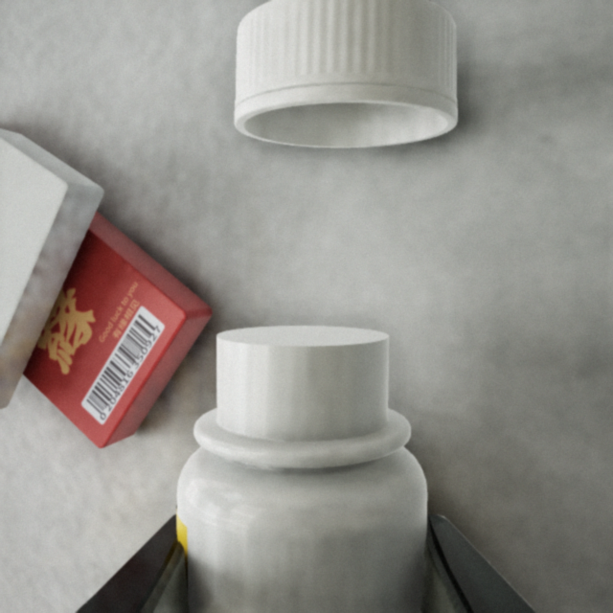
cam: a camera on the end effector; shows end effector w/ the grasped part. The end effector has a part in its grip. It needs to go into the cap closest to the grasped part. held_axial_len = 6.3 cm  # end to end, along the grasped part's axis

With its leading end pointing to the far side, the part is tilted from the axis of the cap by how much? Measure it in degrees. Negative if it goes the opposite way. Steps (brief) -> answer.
If it were straight, the part would be seen about 97° from end-on
It's seen about 97° from end-on
Its rear end leans 97 - 97 = 0°
So: 0
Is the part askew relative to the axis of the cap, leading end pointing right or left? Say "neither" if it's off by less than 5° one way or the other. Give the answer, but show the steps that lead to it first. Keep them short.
Leading end at (302, 334)
30 mm back along its center line: (302, 534)
If it were straight, that would be at (302, 534)
The difference has a component of 0.2 px right
At about 6.71 px/mm, that's 0.2 / 6.71 = 0.0 mm
Its rear end leans asin(0.0 / 30) = 0° that way
So: neither
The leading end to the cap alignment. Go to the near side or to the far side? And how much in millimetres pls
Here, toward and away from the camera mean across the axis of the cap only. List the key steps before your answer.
Leading end at (302, 334), cap at (344, 128)
Gap along the axis ≈ 30.3 mm
Pushed straight in, it lands at (303, 121)
Its miss has a component of 6.4 px to the near side
Scale that way ≈ 1.51 px/mm
Offset = 6.4 / 1.51 = 4.2 mm
So: Far side, 4.2 mm
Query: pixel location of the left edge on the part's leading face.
(217, 333)
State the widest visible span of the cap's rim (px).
204 px
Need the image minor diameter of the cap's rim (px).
44 px
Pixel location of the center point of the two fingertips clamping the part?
(303, 551)
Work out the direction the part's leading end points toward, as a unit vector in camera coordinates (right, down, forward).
[0.00, -1.00, -0.07]
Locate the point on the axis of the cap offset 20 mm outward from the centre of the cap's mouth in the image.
(343, 263)
